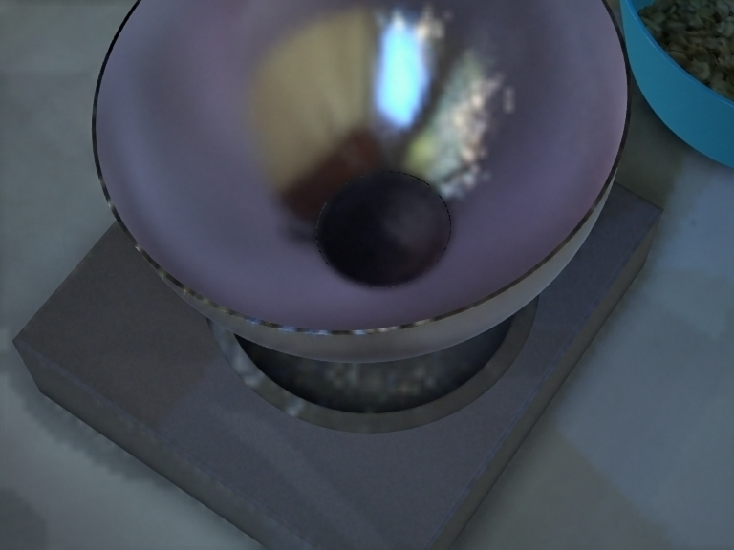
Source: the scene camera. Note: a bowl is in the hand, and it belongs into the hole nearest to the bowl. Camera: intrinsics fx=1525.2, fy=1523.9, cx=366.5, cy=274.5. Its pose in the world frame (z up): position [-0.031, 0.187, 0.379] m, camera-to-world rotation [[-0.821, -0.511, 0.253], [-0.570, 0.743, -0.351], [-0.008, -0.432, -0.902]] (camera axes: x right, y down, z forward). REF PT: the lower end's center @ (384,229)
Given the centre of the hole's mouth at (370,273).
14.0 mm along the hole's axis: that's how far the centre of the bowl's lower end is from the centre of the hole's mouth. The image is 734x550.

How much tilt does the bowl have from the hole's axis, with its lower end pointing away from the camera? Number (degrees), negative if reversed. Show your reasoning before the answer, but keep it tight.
If it were straight, the bowl would be seen about 27° from end-on
It's seen about 30° from end-on
Its top leans 30 - 27 = 3° away from the camera, so its lower end points towards the camera
Answer: -3

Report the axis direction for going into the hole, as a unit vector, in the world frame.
[0.00, 0.00, -1.00]

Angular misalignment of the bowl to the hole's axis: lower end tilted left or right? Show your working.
Lower end at (384,229)
50 mm back along its center line: (363,123)
If it were straight, that would be at (385,130)
The difference has a component of 22.4 px left
At about 4.31 px/mm, that's 22.4 / 4.31 = 5.2 mm
Its top leans asin(5.2 / 50) = 6° that way, so its lower end points right
Answer: Right

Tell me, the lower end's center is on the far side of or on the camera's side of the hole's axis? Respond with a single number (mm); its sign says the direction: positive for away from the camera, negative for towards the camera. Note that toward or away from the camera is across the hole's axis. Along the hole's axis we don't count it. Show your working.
Lower end at (384,229), hole at (370,273)
Gap along the axis ≈ 14.0 mm
Pushed straight in, it lands at (384,253)
Its miss has a component of 19.8 px away from the camera
Scale that way ≈ 3.34 px/mm
Offset = 19.8 / 3.34 = 5.9 mm
Answer: +5.9

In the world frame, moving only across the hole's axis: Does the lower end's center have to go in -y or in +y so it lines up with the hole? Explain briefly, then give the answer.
Move right ≈ -3.8 mm, along [-0.82, -0.57, 0.00]
Move away from the camera ≈ -5.9 mm, along [0.57, -0.82, 0.00]
y: -3.8 × -0.57 + -5.9 × -0.82 = 7.0 mm
Answer: +y

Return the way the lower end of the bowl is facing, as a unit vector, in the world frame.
[-0.11, -0.03, -0.99]
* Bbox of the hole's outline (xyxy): [222, 144, 520, 412]
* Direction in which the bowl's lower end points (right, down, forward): [0.11, 0.47, 0.88]
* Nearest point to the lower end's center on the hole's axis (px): (370,249)
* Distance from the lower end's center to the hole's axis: 7.1 mm
